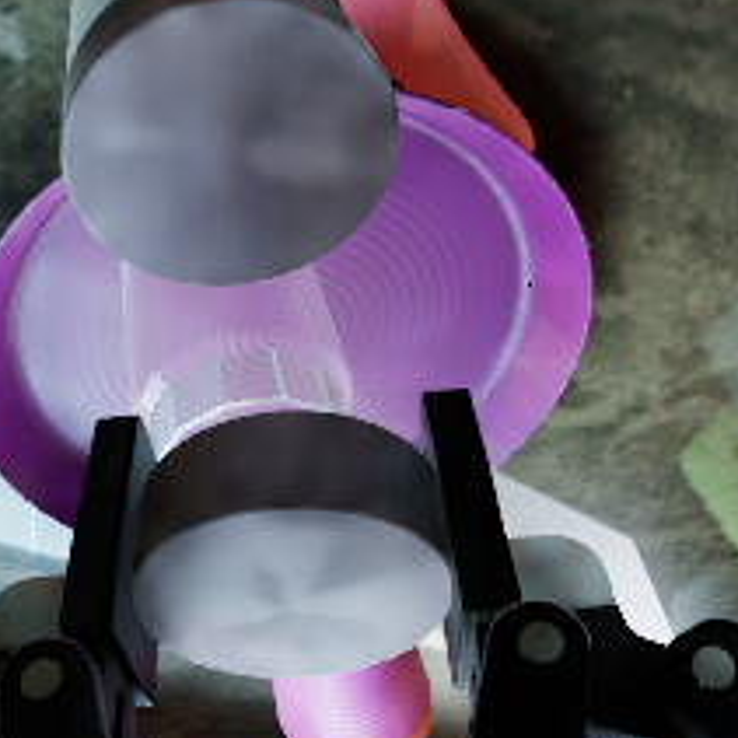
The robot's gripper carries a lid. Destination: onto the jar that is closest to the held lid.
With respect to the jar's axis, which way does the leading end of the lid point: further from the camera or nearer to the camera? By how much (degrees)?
further, 4°
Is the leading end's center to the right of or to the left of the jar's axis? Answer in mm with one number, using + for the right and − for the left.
4
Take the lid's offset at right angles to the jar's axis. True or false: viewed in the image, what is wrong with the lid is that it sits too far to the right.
True
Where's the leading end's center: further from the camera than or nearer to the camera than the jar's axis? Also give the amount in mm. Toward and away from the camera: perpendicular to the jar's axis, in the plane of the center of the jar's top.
nearer, 19 mm
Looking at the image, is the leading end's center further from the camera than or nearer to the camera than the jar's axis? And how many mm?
nearer, 19 mm
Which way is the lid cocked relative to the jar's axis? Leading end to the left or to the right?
right
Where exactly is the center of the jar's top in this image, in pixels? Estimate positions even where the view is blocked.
[255, 468]
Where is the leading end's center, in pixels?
[291, 516]
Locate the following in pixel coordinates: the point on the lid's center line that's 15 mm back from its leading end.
[294, 607]
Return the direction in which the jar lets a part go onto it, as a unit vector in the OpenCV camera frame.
[-0.15, -0.79, 0.60]
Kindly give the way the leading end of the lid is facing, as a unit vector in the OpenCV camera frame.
[0.01, -0.76, 0.64]
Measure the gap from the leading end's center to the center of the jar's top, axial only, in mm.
25 mm
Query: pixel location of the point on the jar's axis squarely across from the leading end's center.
[279, 588]
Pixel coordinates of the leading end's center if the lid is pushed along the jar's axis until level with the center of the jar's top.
[262, 390]
